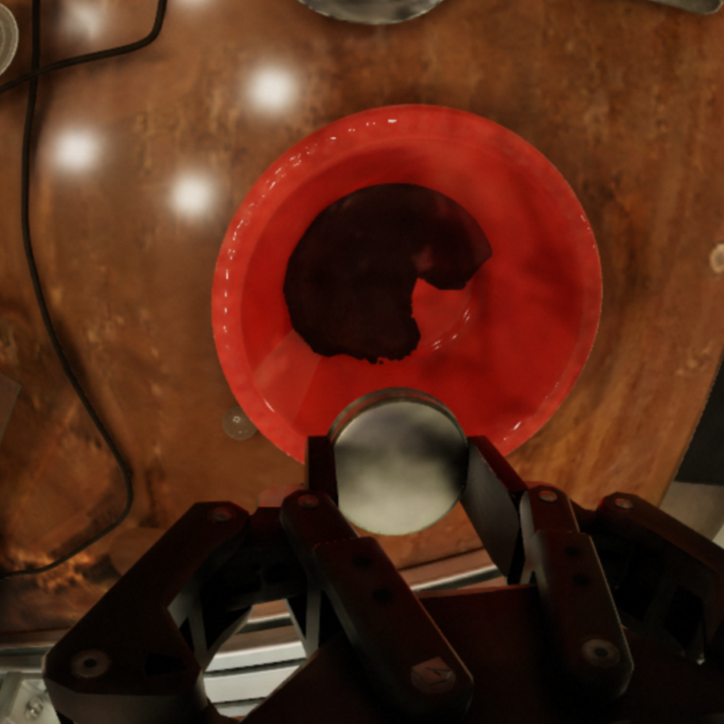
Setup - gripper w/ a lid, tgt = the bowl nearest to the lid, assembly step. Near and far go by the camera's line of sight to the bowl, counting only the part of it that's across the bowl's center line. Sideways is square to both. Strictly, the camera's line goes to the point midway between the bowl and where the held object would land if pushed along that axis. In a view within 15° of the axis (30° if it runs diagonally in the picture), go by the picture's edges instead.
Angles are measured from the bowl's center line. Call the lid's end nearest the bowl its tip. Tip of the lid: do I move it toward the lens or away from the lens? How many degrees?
Toward the lens, 16°
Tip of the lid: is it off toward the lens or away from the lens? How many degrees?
Away from the lens, 16°
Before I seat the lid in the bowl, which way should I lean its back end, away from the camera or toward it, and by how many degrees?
Away from the camera, by 16 degrees.
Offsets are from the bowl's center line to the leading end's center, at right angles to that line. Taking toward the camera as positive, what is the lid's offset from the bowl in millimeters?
-21.8 mm
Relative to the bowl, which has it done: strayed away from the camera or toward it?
away
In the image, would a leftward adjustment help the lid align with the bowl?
No
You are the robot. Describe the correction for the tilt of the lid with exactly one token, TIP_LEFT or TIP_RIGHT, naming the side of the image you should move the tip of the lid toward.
TIP_RIGHT
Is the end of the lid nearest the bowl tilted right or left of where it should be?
left
